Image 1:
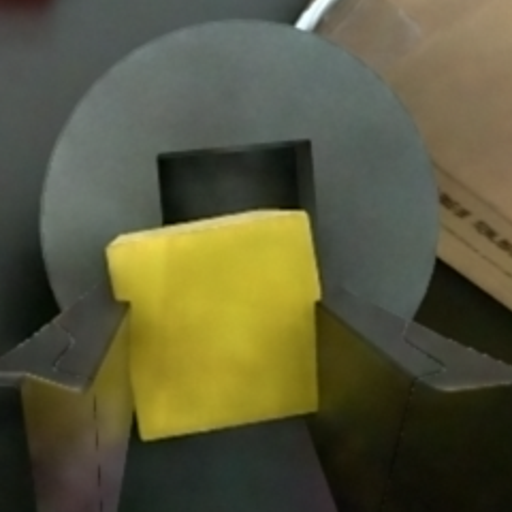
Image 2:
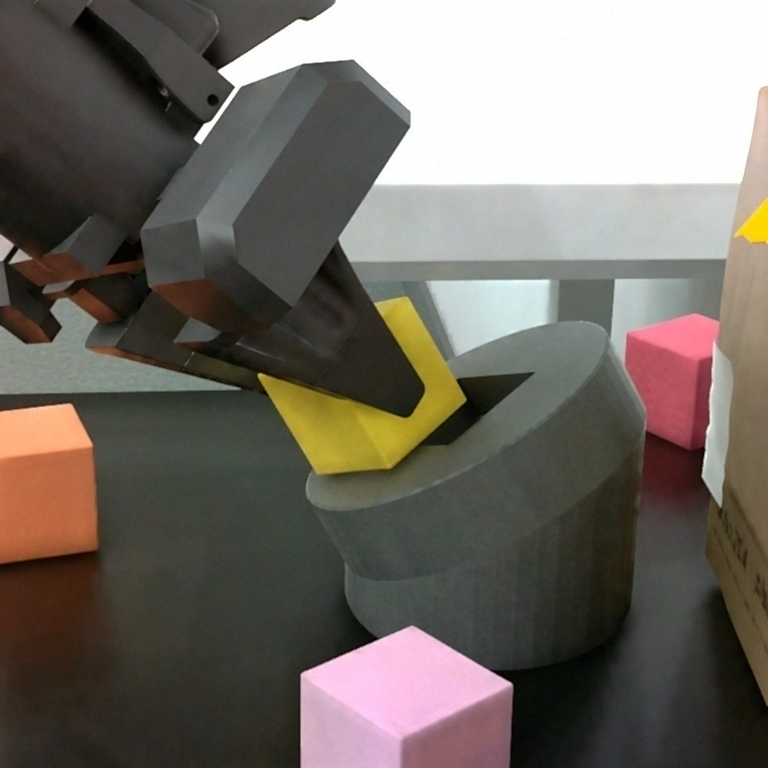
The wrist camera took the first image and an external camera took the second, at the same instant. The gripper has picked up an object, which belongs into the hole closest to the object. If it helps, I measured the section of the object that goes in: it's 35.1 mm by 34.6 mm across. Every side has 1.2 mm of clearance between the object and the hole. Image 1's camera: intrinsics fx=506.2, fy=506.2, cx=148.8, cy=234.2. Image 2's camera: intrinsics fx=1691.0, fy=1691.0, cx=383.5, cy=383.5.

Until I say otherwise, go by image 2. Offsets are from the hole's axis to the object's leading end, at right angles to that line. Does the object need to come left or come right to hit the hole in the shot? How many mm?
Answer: Right, 19.3 mm
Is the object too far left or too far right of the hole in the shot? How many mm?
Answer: Left, 19.3 mm
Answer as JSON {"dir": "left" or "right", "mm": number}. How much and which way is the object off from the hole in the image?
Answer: {"dir": "left", "mm": 19.3}
